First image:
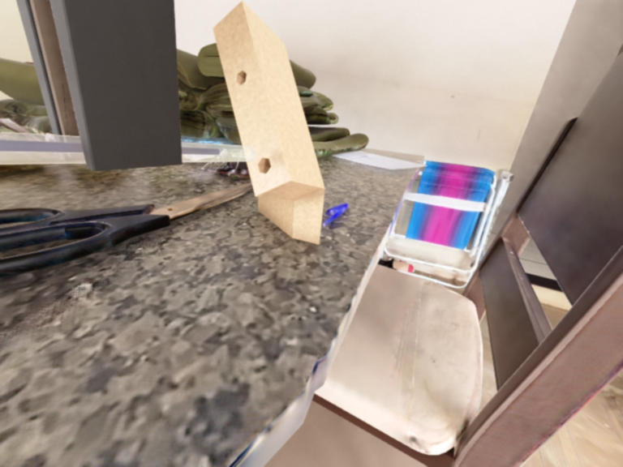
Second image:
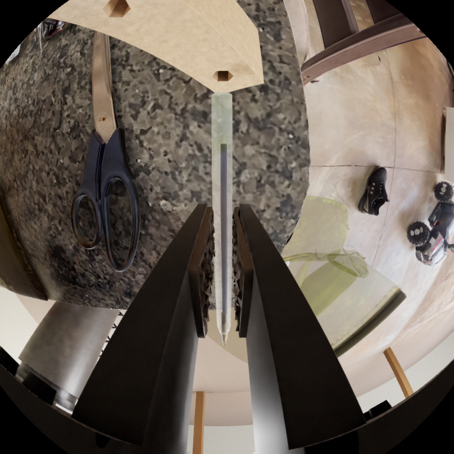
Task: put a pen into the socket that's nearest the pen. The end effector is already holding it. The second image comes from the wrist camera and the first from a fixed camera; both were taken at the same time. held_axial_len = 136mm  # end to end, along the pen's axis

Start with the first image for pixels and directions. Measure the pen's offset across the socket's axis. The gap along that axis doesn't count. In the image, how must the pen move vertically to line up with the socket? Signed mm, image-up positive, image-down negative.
-3.8 mm
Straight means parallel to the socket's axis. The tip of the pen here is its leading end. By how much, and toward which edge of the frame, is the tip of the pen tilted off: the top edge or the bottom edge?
11° toward the top edge
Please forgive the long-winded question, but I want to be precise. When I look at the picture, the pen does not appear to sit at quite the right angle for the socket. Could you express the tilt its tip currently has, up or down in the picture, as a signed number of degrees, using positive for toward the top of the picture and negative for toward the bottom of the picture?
+11°
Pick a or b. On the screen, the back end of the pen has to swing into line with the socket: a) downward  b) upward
b
